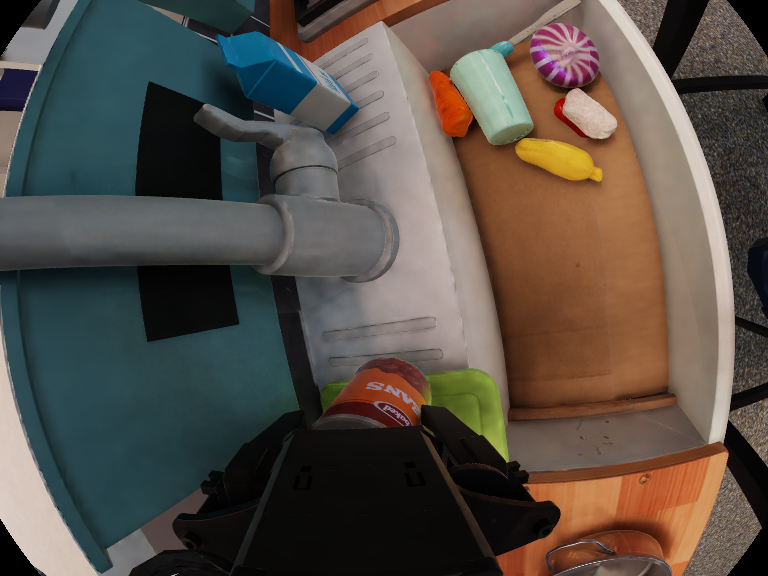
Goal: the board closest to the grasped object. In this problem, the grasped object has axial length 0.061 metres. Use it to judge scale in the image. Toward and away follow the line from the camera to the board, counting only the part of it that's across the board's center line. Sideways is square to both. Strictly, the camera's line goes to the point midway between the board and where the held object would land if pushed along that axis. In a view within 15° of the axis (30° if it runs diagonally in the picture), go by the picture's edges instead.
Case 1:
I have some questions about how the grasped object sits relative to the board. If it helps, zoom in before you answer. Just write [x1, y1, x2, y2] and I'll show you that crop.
[320, 186, 710, 576]
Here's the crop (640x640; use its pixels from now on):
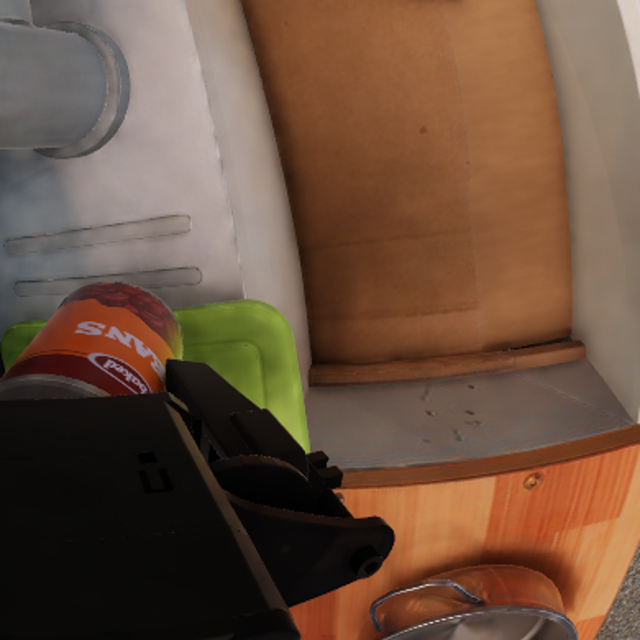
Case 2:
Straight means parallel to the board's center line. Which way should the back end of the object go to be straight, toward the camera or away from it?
Away from the camera, by 9°.
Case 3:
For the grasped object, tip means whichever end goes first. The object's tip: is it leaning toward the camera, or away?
away
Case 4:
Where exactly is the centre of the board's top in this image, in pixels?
(125, 414)
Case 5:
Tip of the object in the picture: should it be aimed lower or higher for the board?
lower
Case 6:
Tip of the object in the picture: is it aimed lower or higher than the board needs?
higher
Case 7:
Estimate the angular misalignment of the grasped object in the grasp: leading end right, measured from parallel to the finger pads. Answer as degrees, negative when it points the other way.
+18
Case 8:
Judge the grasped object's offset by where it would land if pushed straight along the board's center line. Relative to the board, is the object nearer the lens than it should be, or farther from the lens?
Nearer
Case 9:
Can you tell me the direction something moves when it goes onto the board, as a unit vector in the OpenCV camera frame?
[0.50, -0.08, 0.86]
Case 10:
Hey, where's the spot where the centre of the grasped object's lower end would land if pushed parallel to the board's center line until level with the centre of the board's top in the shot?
(131, 331)
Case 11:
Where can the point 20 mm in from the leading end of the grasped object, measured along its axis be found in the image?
(102, 372)
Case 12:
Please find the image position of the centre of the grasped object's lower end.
(116, 342)
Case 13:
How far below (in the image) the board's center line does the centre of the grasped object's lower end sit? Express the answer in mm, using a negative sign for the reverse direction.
-21.1
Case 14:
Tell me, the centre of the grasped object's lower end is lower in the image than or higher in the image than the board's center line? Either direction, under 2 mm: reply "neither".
higher
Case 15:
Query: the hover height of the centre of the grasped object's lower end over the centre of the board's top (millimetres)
10.5
